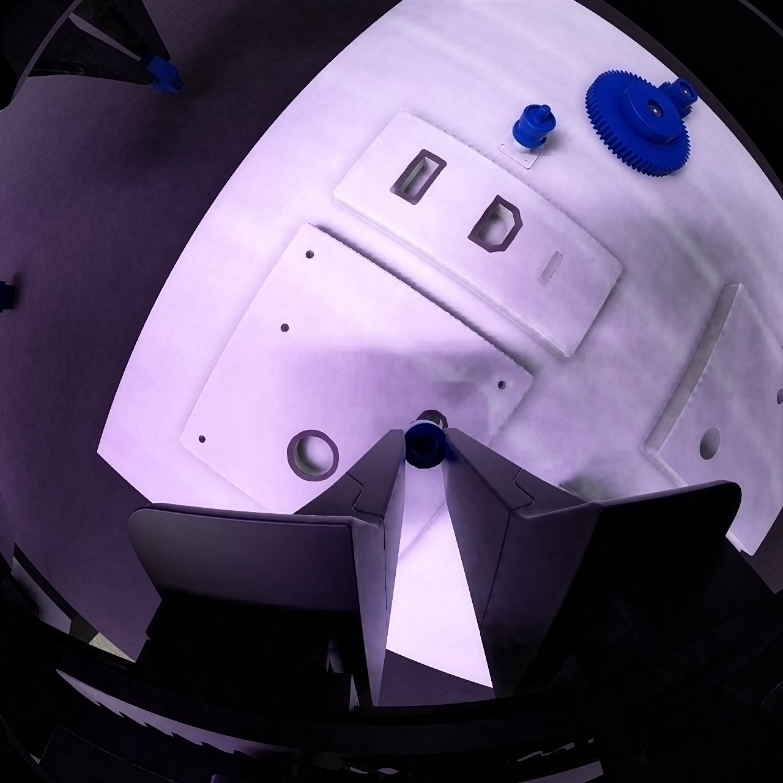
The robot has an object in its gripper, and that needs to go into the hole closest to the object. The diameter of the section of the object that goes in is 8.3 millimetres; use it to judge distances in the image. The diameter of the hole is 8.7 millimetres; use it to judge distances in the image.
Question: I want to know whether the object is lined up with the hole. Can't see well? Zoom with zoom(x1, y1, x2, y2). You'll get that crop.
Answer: zoom(350, 380, 460, 490)
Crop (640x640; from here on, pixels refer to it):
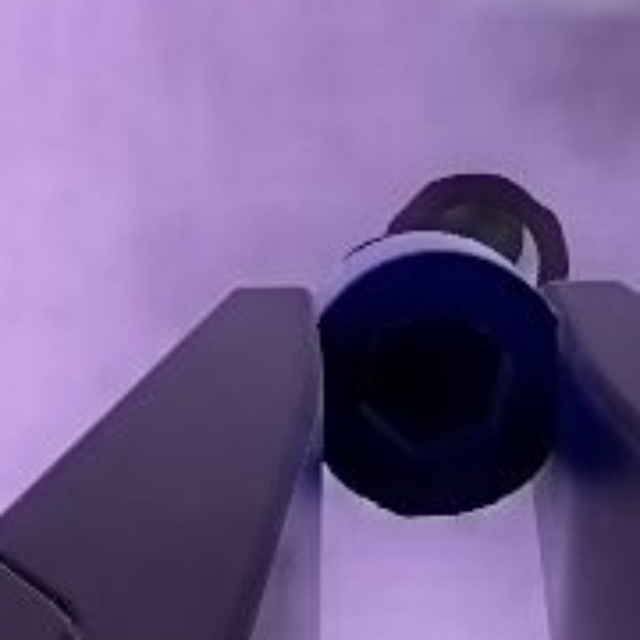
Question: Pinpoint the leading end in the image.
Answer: (395, 302)
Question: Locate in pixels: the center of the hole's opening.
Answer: (474, 268)
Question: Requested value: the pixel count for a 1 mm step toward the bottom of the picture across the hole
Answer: 14.6
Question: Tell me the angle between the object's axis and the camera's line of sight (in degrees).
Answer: 9.0 deg
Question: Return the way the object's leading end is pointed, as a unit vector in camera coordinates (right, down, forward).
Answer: [0.00, -0.03, 1.00]
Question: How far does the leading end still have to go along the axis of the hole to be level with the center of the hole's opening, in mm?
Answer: Hard to tell when looking along the axis: about 9 to 25 mm. A look from the side would settle it.
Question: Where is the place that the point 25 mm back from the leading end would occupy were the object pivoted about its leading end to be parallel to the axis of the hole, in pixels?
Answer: (421, 429)
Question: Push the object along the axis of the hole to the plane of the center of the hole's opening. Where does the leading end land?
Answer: (383, 246)
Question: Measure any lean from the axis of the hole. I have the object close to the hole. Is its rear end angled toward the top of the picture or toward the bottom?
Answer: Top
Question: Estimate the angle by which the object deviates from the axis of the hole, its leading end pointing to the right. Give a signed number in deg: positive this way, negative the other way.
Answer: -1.1
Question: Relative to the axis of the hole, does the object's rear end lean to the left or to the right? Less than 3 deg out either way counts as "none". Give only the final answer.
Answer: none
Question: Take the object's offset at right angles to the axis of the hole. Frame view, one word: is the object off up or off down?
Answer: up
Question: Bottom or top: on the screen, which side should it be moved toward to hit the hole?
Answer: bottom
